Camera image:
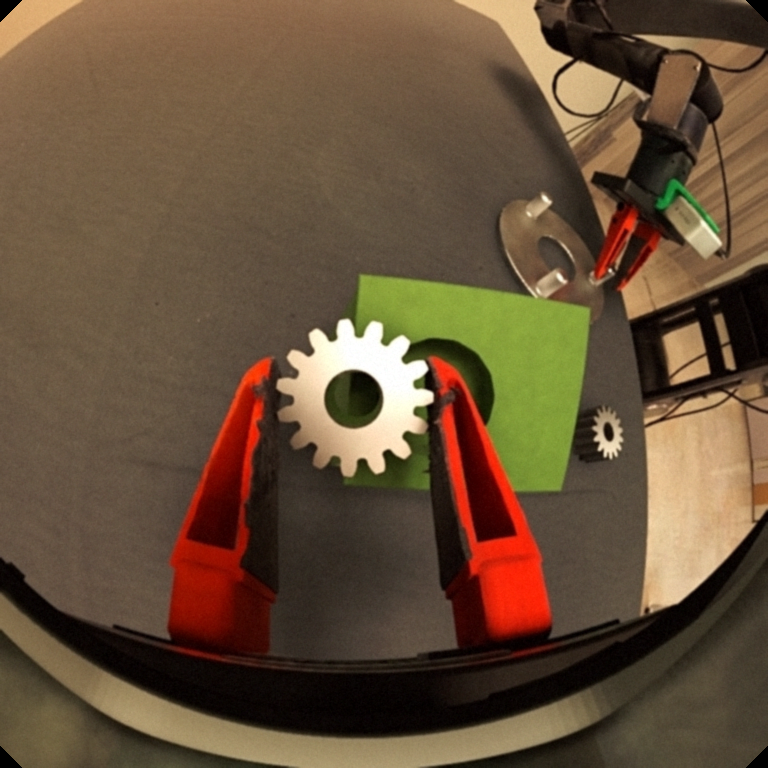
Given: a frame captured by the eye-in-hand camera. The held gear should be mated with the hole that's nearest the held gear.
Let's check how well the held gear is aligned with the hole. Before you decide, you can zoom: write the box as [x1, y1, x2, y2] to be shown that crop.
[140, 190, 600, 650]
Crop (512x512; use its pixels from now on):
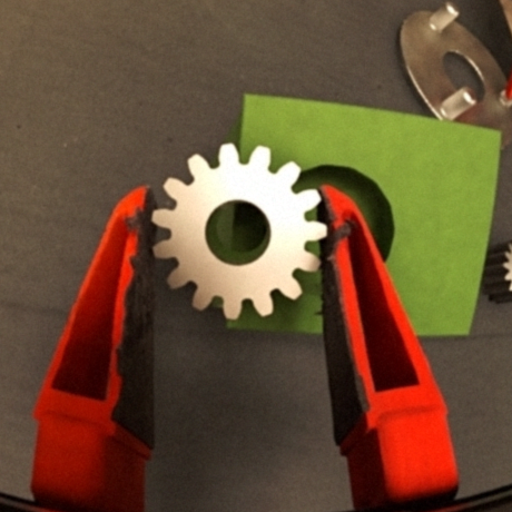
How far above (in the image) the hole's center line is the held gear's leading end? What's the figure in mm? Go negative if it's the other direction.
3.5
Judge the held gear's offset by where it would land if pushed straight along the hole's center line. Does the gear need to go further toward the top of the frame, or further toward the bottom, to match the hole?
Further toward the bottom
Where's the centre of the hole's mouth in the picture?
[330, 232]
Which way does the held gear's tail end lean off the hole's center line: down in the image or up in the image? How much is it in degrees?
up, 7°
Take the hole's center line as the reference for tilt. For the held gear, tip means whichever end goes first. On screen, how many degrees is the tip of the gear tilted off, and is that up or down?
7°, down
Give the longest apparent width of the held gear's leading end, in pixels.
141 px
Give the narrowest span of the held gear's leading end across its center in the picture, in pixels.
140 px
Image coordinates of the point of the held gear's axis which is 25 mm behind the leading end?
[238, 232]
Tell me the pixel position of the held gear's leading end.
[241, 227]
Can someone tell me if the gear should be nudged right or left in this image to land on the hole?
It should be nudged right.
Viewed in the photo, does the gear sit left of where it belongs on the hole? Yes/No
Yes
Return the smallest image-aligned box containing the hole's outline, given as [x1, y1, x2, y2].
[263, 164, 394, 296]
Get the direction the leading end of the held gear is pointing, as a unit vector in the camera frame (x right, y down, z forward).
[-0.04, -0.02, 1.00]
